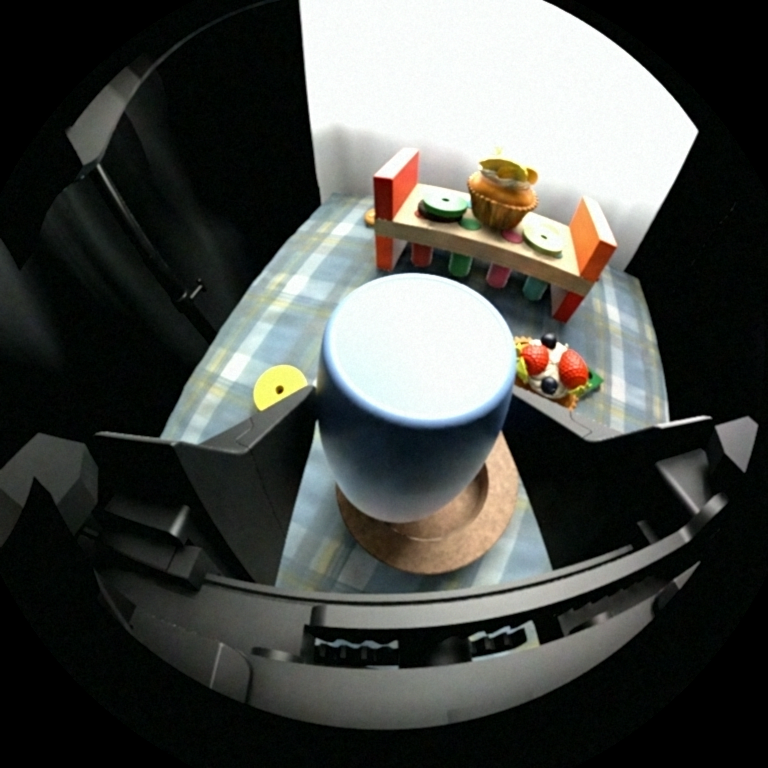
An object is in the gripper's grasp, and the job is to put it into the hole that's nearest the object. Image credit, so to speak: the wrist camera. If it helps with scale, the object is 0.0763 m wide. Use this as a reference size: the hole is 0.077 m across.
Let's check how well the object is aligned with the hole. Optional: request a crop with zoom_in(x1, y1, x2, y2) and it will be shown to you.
zoom_in(180, 260, 550, 630)
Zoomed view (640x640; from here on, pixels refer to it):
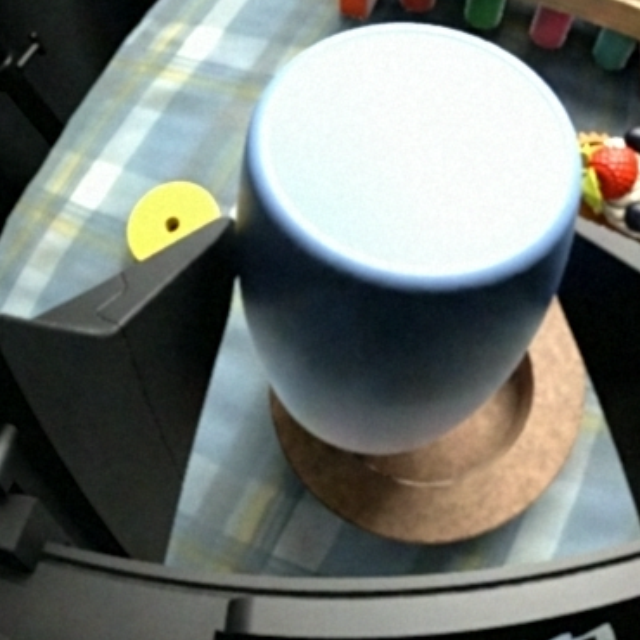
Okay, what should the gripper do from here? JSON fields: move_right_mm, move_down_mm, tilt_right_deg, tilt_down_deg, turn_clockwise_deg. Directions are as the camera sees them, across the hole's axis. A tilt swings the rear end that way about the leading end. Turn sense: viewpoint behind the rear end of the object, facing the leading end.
{"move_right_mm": 20.0, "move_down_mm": 12.0, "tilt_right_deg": -1, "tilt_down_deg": 4, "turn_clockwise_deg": 0}
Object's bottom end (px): (380, 339)
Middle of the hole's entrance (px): (433, 381)
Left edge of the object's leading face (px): (265, 337)
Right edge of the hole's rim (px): (534, 375)
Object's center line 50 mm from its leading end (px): (392, 278)
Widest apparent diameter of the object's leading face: 228 px
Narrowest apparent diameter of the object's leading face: 215 px
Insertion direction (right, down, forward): [0.01, 0.44, 0.90]
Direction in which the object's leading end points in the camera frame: [-0.01, 0.51, 0.86]
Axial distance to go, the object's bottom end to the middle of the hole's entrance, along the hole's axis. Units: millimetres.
Unclear from nearly end-on: about 10 to 30 mm. A side view would help.
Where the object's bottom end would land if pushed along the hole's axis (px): (378, 350)
